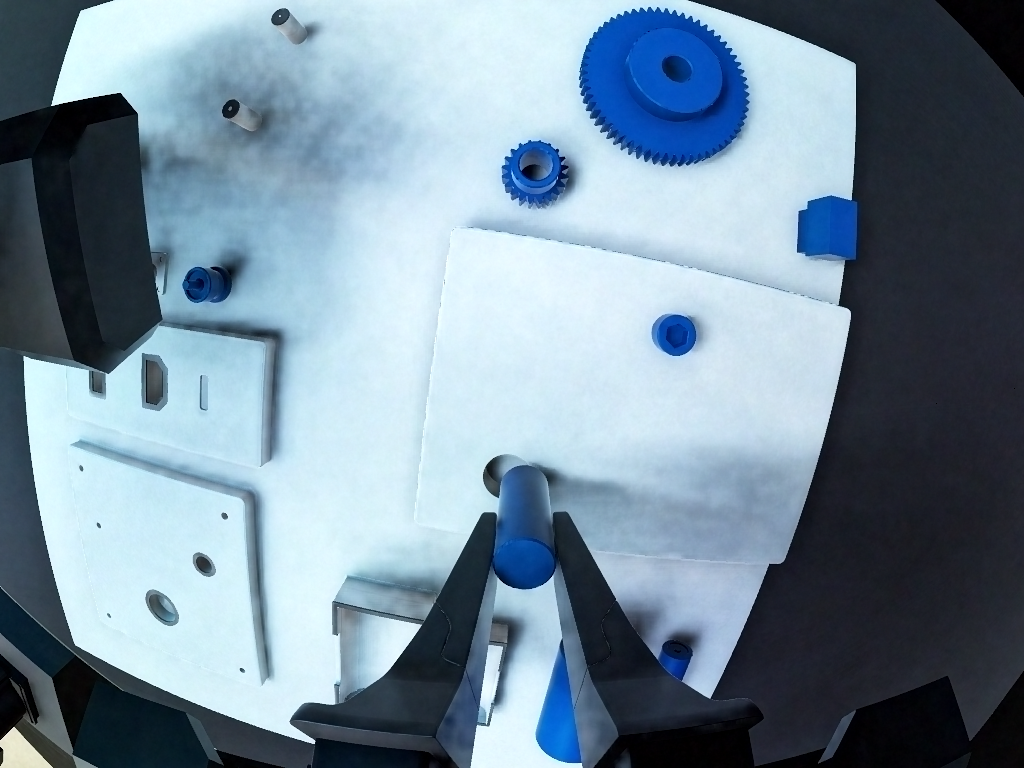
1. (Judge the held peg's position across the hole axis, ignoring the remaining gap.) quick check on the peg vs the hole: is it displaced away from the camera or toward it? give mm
away from the camera, 1.8 mm

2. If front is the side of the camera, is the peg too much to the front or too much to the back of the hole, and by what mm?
Too much to the back, 1.8 mm.

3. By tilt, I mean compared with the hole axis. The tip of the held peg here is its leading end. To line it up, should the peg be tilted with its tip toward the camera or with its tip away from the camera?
Tilt it 2° with its tip away from the camera.

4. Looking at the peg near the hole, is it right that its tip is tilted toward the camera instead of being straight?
Yes

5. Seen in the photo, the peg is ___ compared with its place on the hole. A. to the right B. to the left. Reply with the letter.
A
